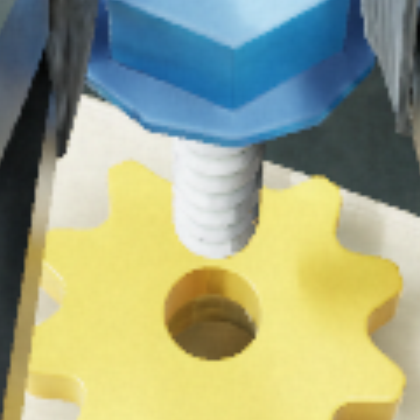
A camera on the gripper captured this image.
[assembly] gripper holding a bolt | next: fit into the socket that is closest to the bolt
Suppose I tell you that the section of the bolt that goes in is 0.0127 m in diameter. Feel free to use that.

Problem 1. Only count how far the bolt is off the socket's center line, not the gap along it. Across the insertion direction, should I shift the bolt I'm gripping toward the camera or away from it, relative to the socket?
I should shift it toward the camera.
